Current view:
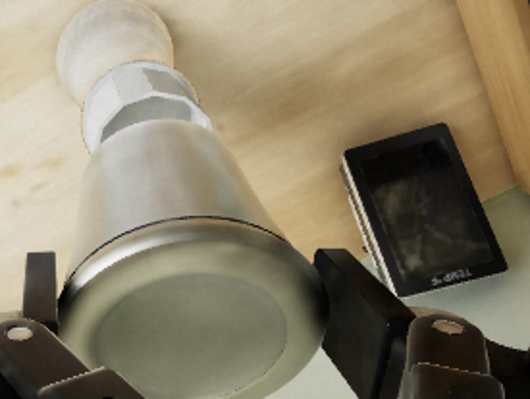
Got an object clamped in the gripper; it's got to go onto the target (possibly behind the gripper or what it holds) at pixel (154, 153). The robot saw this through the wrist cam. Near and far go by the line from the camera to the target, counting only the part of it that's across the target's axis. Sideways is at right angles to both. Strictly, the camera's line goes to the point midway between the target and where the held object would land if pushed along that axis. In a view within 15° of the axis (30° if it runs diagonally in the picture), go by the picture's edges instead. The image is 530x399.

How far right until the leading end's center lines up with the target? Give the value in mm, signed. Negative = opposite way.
3.1

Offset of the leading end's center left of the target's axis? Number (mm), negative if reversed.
3.1

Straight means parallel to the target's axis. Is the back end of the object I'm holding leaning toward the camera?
No.

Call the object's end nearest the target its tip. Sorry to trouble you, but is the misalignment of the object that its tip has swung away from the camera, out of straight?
No

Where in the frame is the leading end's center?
(158, 187)

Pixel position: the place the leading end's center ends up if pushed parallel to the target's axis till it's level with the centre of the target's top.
(146, 157)
